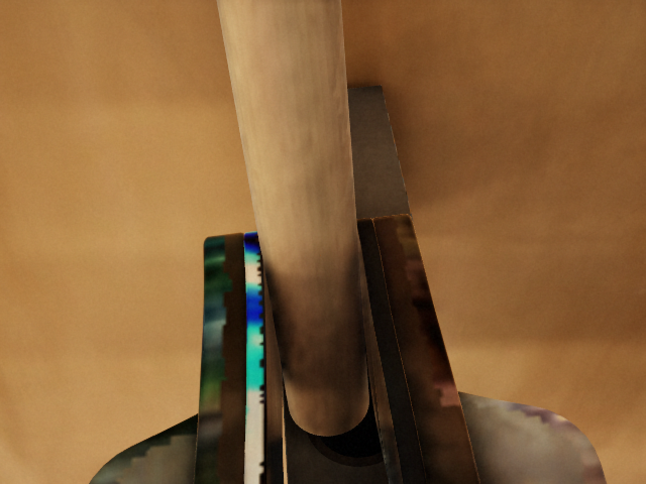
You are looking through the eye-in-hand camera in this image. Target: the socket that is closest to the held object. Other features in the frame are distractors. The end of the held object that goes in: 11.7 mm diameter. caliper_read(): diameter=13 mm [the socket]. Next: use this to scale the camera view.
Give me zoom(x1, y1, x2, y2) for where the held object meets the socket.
zoom(210, 154, 540, 484)
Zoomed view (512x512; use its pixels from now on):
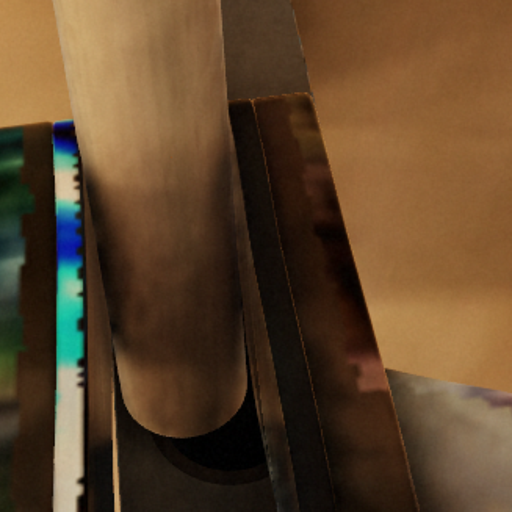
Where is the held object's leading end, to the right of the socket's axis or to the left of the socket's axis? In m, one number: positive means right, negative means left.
-0.0040
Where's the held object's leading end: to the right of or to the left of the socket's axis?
Left
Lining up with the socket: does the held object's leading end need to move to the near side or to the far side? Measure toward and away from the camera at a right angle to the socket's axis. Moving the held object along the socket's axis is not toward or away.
Near side
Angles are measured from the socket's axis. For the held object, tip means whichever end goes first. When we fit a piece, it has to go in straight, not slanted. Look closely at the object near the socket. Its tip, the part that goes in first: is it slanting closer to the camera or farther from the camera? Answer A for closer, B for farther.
A
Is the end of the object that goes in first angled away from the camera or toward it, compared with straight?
toward
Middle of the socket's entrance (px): (230,405)
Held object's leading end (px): (185,390)
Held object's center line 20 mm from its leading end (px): (165,233)
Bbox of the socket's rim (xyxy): [160, 344, 300, 471]
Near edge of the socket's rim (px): (238,470)
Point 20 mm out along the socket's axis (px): (220,280)
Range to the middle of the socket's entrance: 11.0 cm
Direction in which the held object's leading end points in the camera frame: [0.08, 0.78, 0.62]
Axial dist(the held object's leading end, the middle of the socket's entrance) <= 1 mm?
Yes
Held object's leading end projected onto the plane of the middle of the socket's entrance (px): (185,394)
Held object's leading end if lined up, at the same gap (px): (229,400)
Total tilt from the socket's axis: 9 degrees
